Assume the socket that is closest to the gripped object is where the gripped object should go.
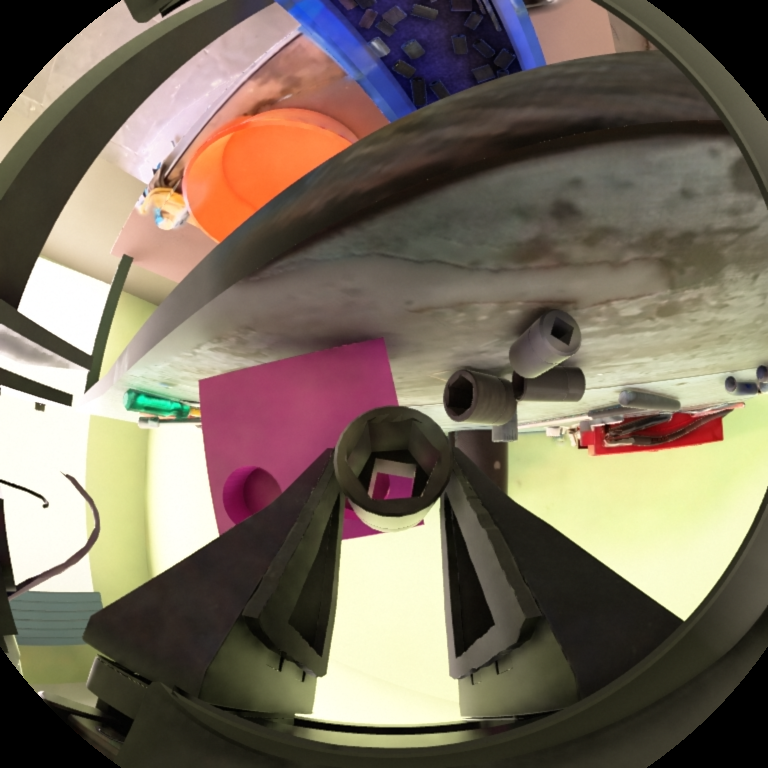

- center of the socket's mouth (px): (352, 483)
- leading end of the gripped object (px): (391, 492)
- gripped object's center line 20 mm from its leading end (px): (392, 477)
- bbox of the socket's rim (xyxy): [316, 447, 389, 519]
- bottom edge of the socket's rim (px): (353, 519)
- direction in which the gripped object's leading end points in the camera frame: [0.01, 0.53, 0.85]
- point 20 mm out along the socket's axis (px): (346, 488)
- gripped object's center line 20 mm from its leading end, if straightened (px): (391, 499)
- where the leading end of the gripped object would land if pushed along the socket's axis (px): (391, 486)
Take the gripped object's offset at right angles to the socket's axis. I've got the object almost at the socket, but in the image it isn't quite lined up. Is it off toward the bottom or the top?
bottom
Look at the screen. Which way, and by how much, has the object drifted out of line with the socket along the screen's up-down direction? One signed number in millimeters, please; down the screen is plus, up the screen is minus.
+1 mm
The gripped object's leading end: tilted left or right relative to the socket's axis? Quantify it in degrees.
1° left
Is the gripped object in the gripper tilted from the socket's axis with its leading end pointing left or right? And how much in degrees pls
1° left
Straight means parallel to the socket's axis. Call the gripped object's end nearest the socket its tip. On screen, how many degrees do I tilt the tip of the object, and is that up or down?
19°, up
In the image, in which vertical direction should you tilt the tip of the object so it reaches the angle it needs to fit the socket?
Up
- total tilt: 19°
